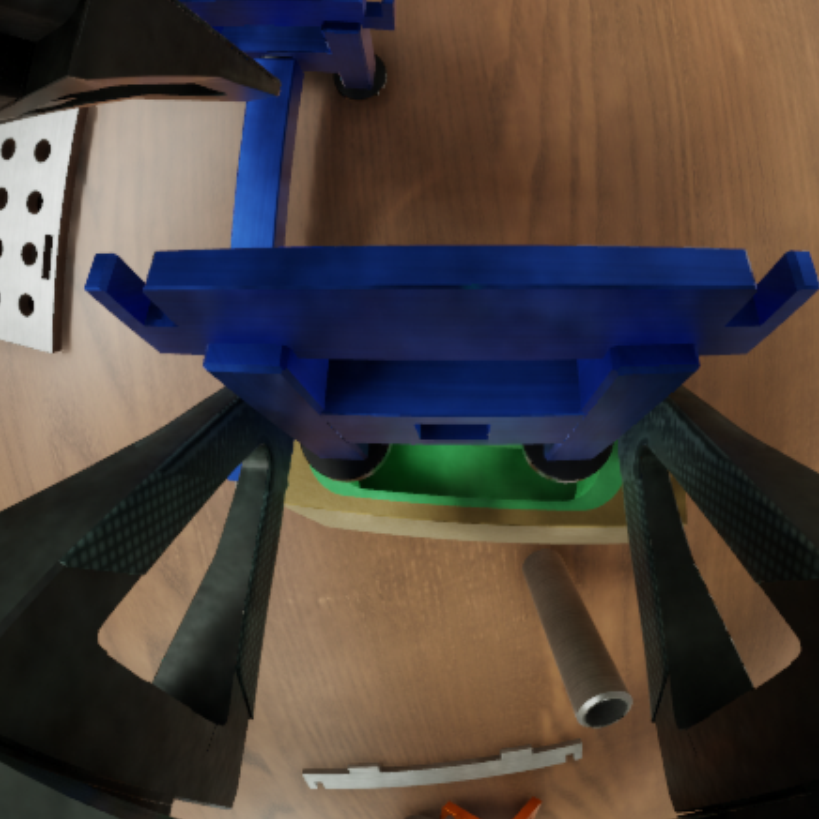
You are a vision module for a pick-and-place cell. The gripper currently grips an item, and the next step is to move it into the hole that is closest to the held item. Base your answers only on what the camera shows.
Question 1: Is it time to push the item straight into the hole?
Not yet. Swing the item's tail end 4 deg up in the image, pivoting on its leading end. Roll it 4 deg clockwise, as seen from its tail end. Shift the item 2.1 mm right and 2.9 mm up in the image. Then push it straight in.

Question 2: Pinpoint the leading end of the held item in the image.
(456, 439)

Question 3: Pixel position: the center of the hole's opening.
(466, 454)

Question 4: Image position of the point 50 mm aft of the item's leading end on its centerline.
(451, 368)

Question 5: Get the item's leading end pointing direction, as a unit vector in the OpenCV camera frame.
[0.02, 0.46, 0.89]

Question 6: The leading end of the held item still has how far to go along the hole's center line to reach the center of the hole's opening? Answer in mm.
Unclear when looking along the axis: probably 14 to 30 mm. A look from the side would help.

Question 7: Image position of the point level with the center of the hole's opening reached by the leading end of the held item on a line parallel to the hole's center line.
(458, 464)
